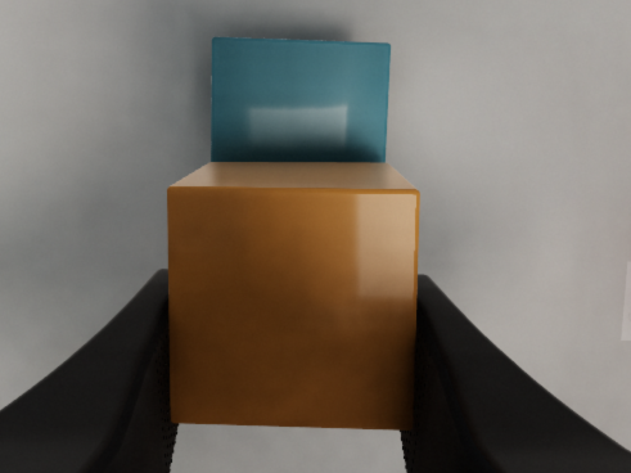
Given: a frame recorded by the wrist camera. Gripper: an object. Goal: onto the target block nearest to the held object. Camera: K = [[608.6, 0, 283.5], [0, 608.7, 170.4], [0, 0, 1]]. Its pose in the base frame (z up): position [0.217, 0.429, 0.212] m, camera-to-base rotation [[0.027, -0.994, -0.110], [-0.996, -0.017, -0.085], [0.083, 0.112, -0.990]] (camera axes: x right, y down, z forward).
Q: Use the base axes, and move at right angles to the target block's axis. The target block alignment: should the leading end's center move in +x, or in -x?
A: +x
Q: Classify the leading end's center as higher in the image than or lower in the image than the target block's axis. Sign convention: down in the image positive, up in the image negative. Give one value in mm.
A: 27
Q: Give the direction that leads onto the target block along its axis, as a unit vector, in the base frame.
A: [0.00, 0.00, -1.00]
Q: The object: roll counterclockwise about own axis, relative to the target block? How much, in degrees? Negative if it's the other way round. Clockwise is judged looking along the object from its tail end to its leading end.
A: 1
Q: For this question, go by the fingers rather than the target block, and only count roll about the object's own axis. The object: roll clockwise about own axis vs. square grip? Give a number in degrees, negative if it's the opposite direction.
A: -1
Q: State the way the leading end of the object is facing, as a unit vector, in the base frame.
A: [0.01, -0.13, -0.99]
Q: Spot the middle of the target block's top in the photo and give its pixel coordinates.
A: [300, 129]
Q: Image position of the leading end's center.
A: [297, 249]
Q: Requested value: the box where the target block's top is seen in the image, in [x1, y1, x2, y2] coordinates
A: [208, 35, 392, 218]
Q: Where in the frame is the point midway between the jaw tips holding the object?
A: [294, 301]
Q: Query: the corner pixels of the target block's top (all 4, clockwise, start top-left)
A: [210, 35], [392, 41], [384, 218], [208, 217]
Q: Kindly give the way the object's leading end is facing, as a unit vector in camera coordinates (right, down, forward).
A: [0.05, -0.12, 0.99]
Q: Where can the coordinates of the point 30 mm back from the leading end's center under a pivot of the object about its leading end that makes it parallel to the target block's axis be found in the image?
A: [315, 290]
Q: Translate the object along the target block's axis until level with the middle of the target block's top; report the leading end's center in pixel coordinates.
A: [295, 246]
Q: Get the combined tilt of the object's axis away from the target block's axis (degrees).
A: 8°
